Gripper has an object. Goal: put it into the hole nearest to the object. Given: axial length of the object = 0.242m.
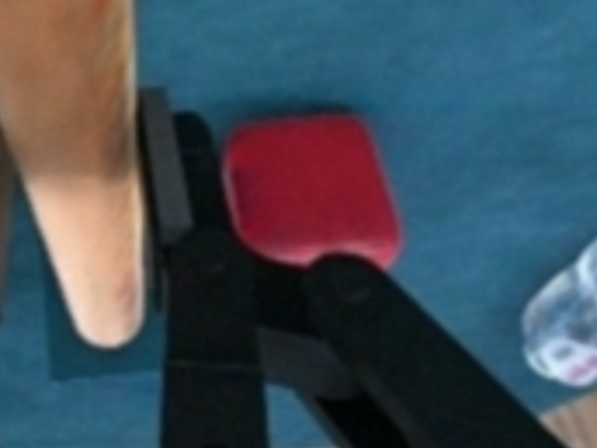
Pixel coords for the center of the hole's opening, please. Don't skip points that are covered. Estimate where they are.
(106, 304)
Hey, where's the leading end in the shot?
(107, 310)
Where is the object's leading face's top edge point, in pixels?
(107, 274)
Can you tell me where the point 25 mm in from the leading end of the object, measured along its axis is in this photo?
(104, 292)
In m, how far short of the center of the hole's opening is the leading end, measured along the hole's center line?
Hard to tell when looking along the axis: roughly 0.010 to 0.042 m. A side view would help.
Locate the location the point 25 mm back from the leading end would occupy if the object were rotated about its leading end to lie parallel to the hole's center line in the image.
(106, 304)
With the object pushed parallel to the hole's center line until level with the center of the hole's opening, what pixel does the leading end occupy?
(108, 312)
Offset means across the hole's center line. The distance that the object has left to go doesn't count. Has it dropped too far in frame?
Yes
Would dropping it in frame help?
No
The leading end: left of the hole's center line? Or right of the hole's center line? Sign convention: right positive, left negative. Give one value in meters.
0.001
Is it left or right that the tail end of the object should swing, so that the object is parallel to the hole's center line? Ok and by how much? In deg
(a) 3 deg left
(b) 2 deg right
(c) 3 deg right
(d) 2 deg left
b
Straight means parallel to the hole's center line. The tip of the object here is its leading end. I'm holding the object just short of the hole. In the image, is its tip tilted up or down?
Down
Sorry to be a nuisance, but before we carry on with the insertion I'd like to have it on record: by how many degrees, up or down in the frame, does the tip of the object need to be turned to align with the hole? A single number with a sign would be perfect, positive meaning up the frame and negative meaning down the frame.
+10°
